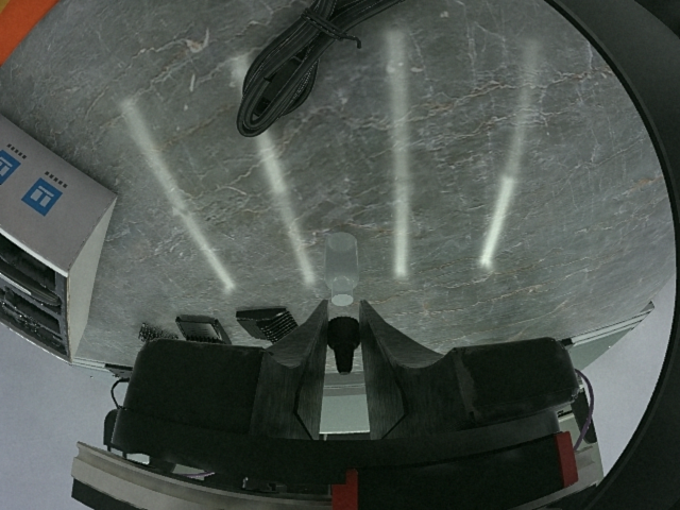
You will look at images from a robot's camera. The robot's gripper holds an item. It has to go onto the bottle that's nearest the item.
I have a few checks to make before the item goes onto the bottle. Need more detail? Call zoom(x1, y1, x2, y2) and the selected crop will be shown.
zoom(240, 240, 410, 410)
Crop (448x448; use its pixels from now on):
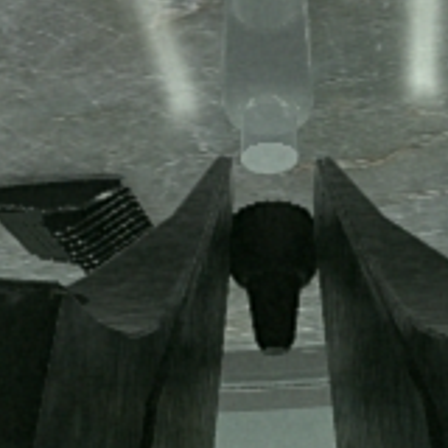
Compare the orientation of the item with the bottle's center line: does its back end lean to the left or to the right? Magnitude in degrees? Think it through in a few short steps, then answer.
Leading end at (271, 220)
20 mm back along its center line: (274, 322)
If it were straight, that would be at (274, 321)
The difference has a component of 0.3 px to the right
At about 5.88 px/mm, that's 0.3 / 5.88 = 0.1 mm
Its back end leans asin(0.1 / 20) = 0° that way
So: 0°
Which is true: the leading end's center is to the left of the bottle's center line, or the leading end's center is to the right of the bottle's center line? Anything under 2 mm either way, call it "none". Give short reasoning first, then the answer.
Leading end at (271, 220), bottle at (269, 158)
Gap along the axis ≈ 18.3 mm
Pushed straight on, it lands at (270, 138)
Its miss has a component of 1.3 px to the right
Scale that way ≈ 5.01 px/mm
Offset = 1.3 / 5.01 = 0.3 mm
So: none
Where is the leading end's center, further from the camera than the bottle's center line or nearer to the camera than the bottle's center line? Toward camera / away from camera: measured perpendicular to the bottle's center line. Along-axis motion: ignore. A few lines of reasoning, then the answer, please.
Leading end at (271, 220), bottle at (269, 158)
Gap along the axis ≈ 18.3 mm
Pushed straight on, it lands at (270, 138)
Its miss has a component of 20.5 px nearer to the camera
Scale that way ≈ 2.77 px/mm
Offset = 20.5 / 2.77 = 7.4 mm
So: Nearer
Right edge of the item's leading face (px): (313, 219)
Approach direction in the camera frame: [-0.01, -0.75, 0.66]
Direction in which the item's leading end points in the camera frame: [-0.02, -0.75, 0.66]
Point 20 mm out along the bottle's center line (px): (271, 246)
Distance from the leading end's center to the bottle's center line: 7.4 mm
